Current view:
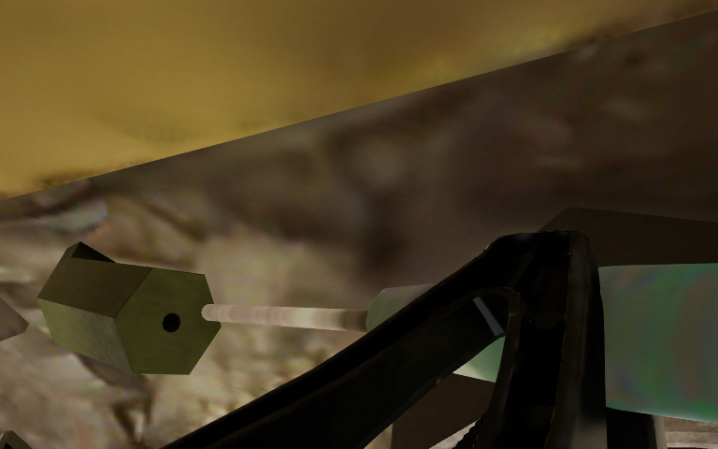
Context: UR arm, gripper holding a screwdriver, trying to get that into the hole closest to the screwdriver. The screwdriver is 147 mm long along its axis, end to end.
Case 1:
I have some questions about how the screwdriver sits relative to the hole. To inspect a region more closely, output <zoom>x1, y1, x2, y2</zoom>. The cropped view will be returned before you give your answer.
<zoom>140, 220, 330, 410</zoom>
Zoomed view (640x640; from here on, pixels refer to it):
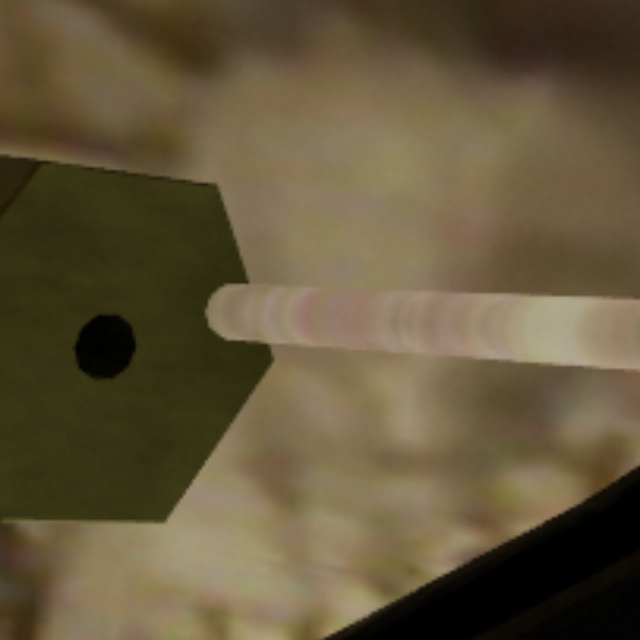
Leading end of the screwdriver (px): (220, 310)
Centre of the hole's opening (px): (105, 346)
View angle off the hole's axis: 29.3°
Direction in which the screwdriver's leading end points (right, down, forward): [-0.68, 0.07, 0.73]
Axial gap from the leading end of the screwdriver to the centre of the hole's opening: 9 mm
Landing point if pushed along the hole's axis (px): (158, 298)
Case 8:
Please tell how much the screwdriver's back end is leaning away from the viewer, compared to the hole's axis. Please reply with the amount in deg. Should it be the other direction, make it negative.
-2.4
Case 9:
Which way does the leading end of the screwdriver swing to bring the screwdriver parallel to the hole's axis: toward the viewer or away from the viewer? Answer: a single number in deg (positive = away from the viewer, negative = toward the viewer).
-2.4
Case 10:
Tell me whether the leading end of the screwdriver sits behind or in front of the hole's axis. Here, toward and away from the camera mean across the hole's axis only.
Behind
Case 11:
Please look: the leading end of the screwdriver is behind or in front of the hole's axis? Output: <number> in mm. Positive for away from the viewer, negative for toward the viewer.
3
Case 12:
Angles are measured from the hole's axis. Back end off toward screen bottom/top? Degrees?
Toward screen top, 3.9°
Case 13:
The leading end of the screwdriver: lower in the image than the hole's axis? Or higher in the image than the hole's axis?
Higher
